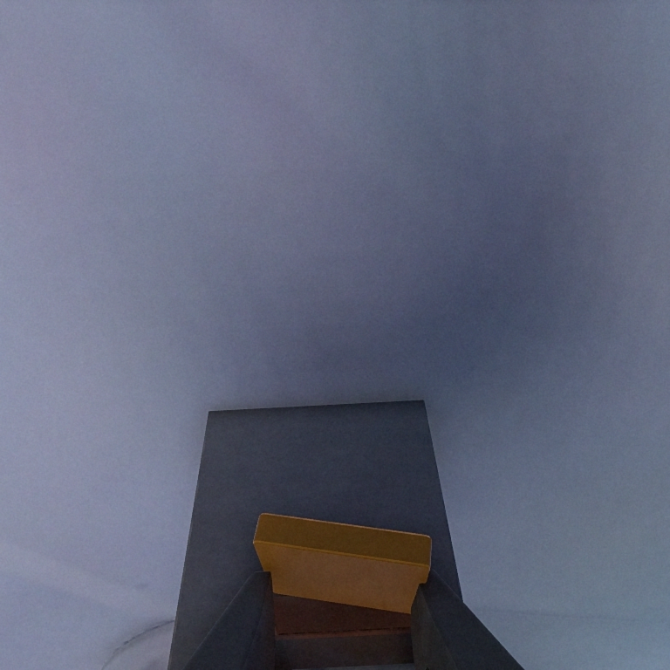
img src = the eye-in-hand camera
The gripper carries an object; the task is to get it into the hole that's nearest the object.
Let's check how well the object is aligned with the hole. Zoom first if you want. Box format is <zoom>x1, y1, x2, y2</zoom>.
<zoom>190, 380, 480, 670</zoom>
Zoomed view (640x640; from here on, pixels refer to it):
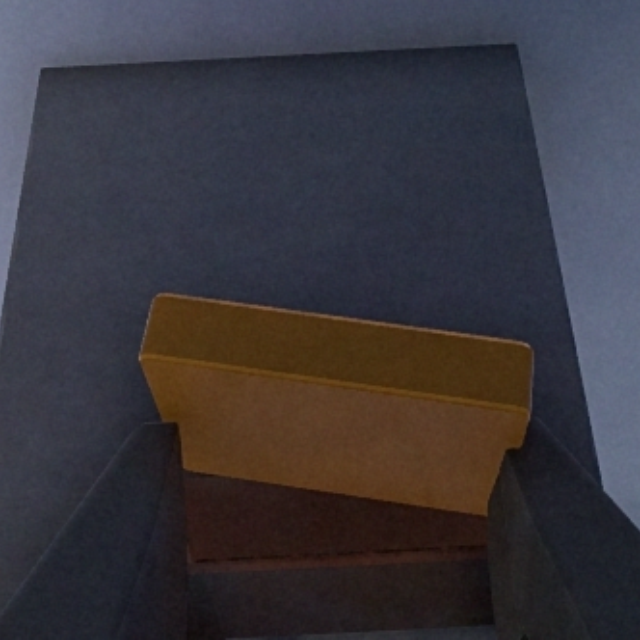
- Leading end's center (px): (342, 464)
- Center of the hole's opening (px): (345, 511)
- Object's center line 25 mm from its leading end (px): (335, 354)
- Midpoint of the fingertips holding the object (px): (336, 481)
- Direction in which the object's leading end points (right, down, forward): [0.03, 0.62, 0.79]
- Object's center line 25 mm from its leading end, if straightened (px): (332, 290)

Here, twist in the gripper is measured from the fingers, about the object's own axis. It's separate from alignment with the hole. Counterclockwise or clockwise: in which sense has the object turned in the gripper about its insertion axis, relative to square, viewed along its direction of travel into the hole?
Clockwise

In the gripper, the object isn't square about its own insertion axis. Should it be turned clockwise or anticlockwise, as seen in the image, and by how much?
anticlockwise, 10°

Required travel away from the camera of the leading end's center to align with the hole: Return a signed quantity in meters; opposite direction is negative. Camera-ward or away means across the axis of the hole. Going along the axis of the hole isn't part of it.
-0.002

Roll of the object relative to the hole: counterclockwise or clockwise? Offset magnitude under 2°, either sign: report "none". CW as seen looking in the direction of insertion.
Clockwise

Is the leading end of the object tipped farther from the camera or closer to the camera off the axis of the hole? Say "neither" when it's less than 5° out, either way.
Farther
